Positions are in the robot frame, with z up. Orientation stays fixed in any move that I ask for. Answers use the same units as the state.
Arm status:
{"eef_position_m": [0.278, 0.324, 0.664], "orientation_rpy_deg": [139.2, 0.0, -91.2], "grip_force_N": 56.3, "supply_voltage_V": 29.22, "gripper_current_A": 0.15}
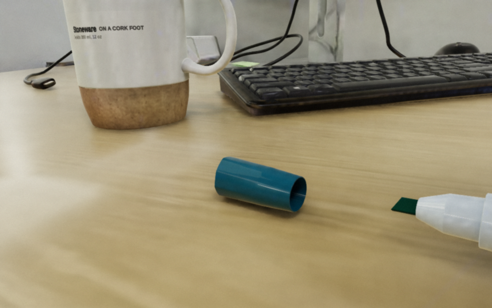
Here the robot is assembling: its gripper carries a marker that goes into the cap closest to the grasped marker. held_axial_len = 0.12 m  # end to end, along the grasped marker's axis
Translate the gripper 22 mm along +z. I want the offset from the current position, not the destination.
[0.000, 0.000, 0.022]
